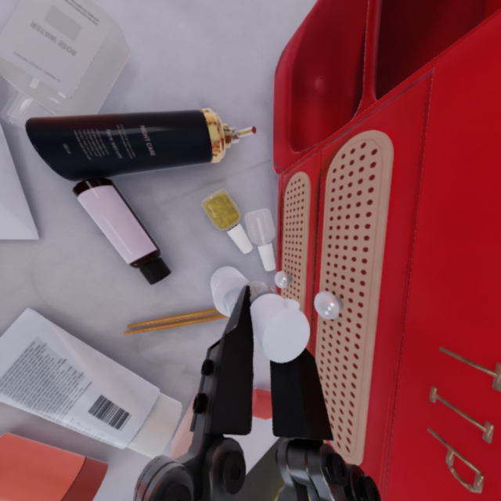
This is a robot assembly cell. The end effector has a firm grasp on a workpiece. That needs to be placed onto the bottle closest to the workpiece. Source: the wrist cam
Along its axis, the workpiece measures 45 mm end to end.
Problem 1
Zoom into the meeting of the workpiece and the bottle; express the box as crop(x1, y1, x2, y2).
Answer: crop(170, 260, 300, 390)
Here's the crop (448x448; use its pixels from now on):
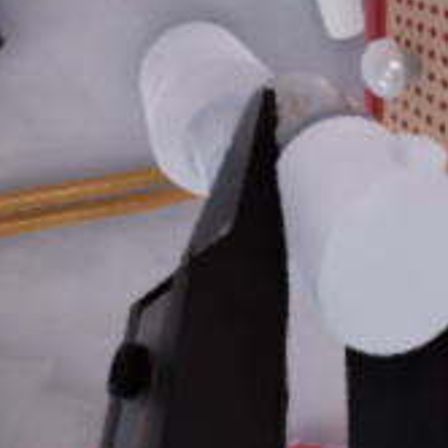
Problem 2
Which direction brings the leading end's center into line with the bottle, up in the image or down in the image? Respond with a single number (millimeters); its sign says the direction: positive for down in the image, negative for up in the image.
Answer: 14.3
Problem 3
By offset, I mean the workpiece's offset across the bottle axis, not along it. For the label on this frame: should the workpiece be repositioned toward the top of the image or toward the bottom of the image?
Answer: Bottom
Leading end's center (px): [289, 132]
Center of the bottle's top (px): [248, 173]
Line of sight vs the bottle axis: 30°
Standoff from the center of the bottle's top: 13.2 mm
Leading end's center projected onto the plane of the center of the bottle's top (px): [270, 109]
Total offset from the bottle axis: 15.3 mm
